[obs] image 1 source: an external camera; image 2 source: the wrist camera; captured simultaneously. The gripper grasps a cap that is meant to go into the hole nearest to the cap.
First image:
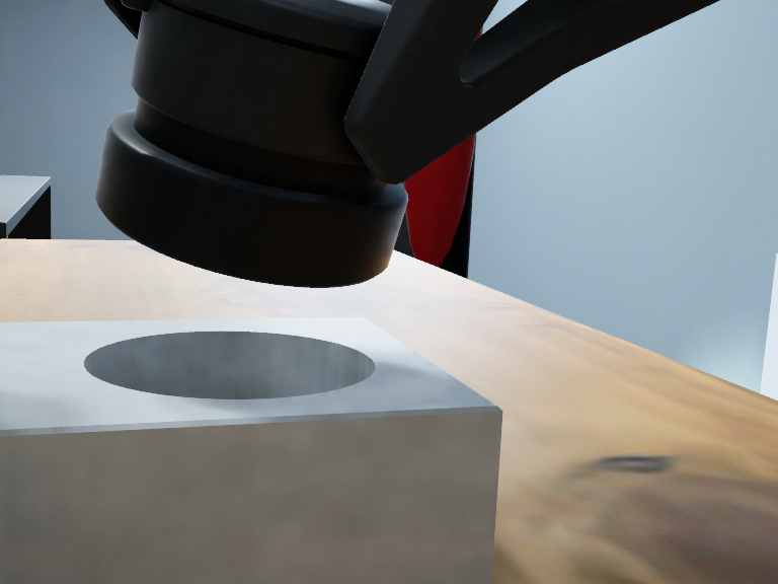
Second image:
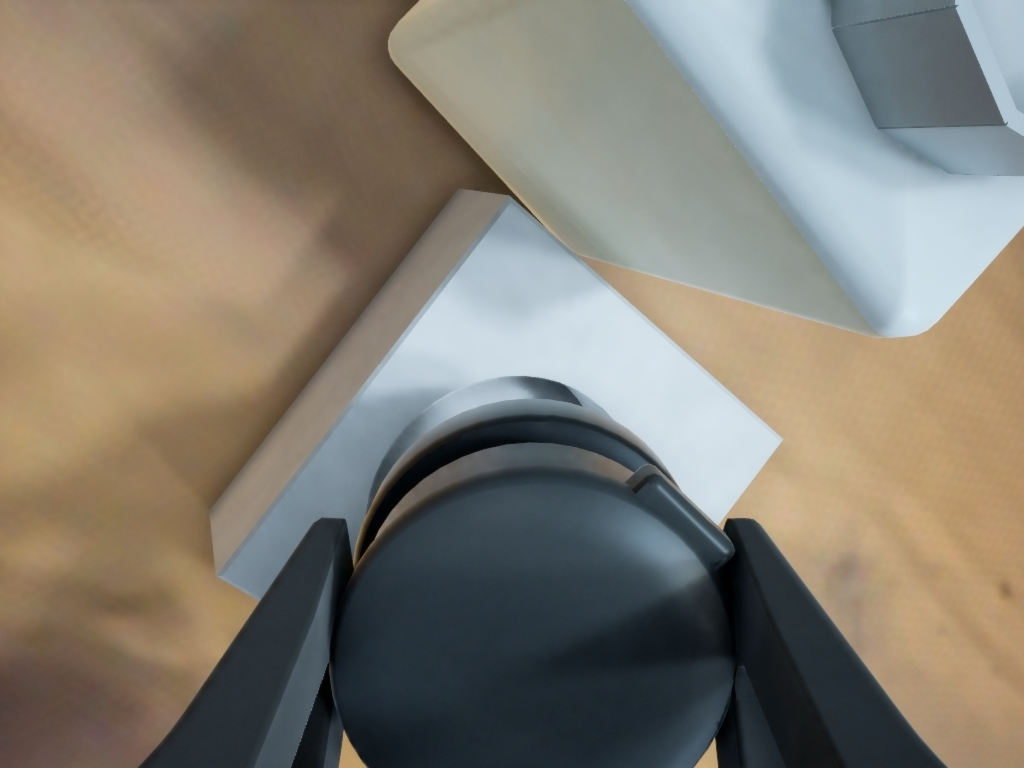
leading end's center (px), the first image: x=246, y=228
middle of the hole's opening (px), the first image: x=232, y=360
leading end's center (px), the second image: x=528, y=552
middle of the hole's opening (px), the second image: x=508, y=512
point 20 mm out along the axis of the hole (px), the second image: x=554, y=562
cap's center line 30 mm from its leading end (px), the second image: x=545, y=655
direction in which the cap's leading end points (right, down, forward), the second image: [-0.05, -0.19, 0.98]
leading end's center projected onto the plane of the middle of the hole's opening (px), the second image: x=481, y=499
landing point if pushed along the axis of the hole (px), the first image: x=243, y=367
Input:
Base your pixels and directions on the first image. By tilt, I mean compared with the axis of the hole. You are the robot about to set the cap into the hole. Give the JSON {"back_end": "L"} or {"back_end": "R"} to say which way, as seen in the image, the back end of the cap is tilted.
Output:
{"back_end": "R"}
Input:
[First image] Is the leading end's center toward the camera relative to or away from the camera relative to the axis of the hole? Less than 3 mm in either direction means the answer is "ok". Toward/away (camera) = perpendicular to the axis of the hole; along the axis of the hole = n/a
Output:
toward
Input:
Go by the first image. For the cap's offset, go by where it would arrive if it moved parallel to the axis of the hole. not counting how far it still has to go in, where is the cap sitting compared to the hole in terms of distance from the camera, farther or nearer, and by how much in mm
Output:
nearer, 5 mm
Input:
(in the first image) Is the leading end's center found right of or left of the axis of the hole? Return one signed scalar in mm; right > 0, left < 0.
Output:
2
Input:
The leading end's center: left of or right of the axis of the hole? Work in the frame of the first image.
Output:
right
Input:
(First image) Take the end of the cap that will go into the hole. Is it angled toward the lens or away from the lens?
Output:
Away from the lens
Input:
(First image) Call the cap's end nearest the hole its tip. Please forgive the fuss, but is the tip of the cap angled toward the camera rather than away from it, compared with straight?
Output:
No
